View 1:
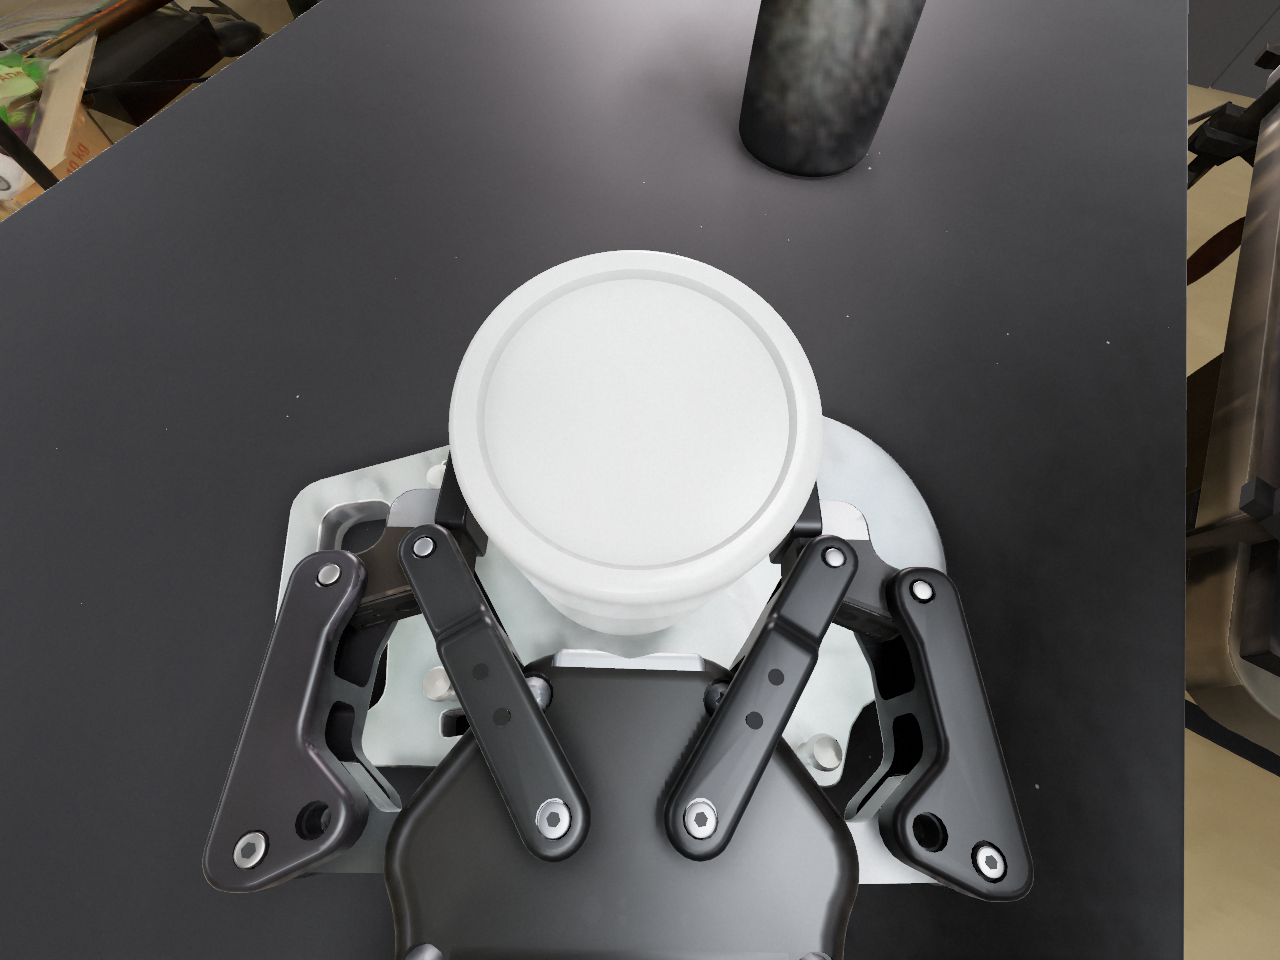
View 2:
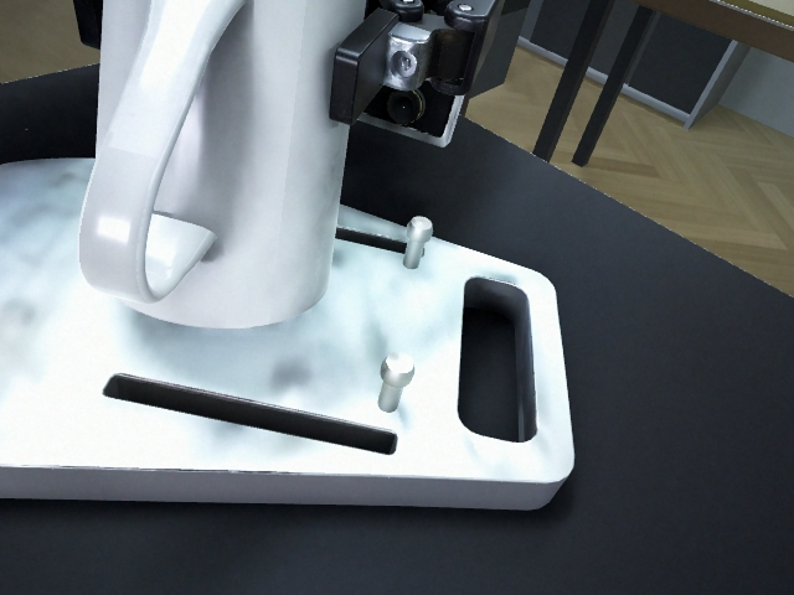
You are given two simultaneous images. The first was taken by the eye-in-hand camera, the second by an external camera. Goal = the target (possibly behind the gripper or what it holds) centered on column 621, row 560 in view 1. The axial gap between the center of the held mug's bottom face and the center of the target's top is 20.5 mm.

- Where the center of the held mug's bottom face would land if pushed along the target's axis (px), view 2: (218, 302)

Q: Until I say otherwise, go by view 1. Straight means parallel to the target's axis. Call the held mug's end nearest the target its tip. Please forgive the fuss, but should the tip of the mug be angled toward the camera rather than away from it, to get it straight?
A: Yes

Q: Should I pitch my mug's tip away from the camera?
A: No.
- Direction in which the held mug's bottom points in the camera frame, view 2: [-0.23, 0.84, 0.50]
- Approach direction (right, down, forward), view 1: [-0.03, 0.45, 0.89]

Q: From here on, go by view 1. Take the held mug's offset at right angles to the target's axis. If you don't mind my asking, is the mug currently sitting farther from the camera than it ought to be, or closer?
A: farther

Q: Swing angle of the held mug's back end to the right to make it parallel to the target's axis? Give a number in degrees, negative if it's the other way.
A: -1

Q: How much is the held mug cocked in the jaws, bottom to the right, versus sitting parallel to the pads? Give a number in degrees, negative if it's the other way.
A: -1
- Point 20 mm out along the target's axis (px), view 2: (232, 254)
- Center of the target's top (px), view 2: (232, 292)
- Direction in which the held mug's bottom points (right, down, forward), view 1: [-0.04, 0.24, 0.97]
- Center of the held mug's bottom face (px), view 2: (217, 264)
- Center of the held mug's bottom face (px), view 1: (627, 524)

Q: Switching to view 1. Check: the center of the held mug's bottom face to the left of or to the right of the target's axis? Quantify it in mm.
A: 2.3 mm right

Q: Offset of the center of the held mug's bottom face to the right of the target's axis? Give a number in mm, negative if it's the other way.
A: 2.3
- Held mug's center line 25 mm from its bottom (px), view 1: (628, 512)
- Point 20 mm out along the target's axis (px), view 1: (621, 543)
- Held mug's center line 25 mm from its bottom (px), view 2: (222, 202)
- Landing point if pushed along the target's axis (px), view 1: (627, 543)

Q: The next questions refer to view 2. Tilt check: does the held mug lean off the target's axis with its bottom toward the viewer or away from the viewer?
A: Toward
